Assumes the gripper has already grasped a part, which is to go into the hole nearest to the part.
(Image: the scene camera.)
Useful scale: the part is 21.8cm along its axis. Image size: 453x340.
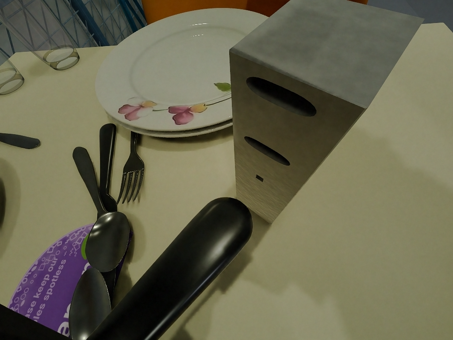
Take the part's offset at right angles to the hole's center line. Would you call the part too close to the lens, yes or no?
No
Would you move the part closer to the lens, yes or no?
Yes
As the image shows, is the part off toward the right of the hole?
Yes
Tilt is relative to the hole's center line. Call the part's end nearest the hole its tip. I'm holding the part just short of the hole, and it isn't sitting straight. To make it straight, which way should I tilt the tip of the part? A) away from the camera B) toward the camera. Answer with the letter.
B
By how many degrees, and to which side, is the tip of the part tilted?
3° to the right
